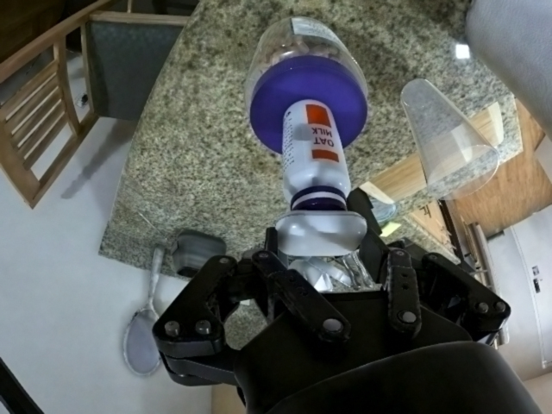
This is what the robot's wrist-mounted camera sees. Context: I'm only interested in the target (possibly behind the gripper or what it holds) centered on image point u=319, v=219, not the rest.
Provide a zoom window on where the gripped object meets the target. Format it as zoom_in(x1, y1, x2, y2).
zoom_in(280, 180, 390, 290)
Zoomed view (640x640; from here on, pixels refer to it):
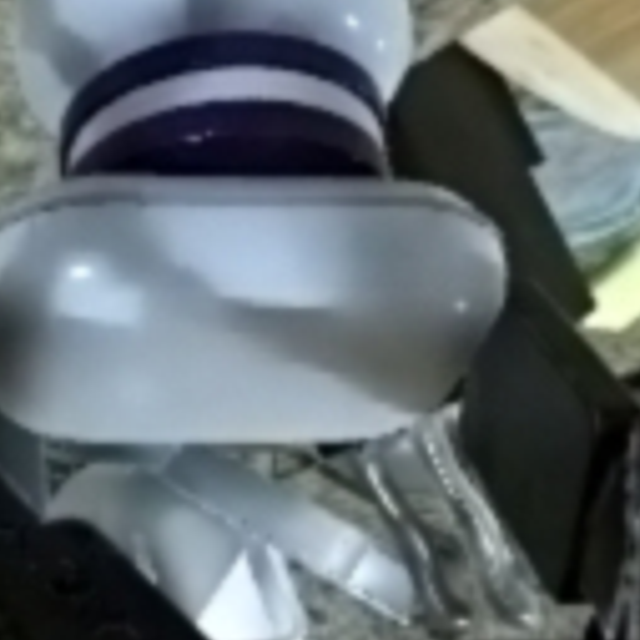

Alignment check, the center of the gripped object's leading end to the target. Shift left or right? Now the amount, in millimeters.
0.5 mm right

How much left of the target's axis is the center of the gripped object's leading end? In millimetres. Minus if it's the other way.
+0.5

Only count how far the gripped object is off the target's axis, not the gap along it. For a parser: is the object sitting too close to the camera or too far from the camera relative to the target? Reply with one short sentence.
It is too far from the camera.

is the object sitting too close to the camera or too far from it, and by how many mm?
too far from the camera, 2.4 mm
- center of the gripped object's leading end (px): [227, 248]
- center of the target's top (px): [229, 228]
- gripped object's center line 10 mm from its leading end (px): [232, 325]
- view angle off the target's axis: 60°
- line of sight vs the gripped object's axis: 60°
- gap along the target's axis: 1.3 mm
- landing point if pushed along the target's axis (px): [226, 238]
